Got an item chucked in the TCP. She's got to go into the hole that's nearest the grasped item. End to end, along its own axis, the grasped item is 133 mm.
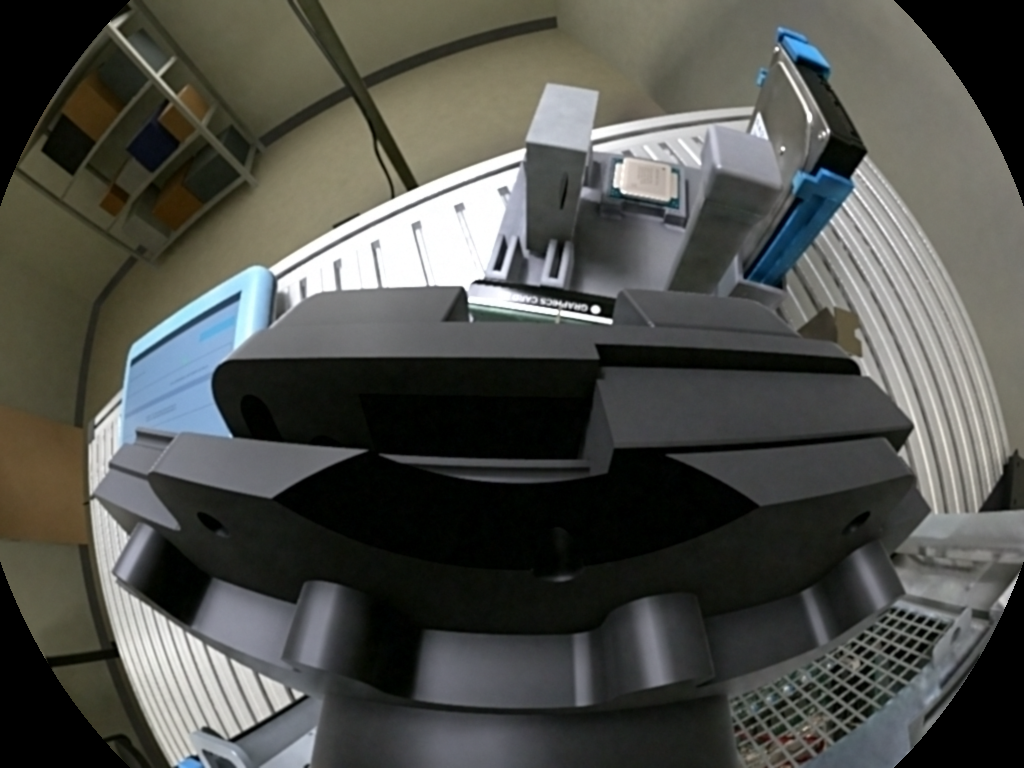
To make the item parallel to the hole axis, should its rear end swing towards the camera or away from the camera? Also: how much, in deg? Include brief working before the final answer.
If it were straight, the item would be seen about 66° from end-on
It's seen about 66° from end-on
Its rear end leans 66 - 66 = 0°
=> 0°

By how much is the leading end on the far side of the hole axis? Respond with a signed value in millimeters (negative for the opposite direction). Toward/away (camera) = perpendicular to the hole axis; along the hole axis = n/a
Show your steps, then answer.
Leading end at (557, 320), hole at (562, 191)
Gap along the axis ≈ 81.9 mm
Pushed straight in, it lands at (584, 186)
Its miss has a component of 9.4 px towards the camera
Scale that way ≈ 1.21 px/mm
Offset = 9.4 / 1.21 = 7.8 mm
=> -7.8

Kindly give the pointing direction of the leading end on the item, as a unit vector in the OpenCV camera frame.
[0.23, -0.95, 0.22]

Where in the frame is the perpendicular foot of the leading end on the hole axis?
(531, 321)
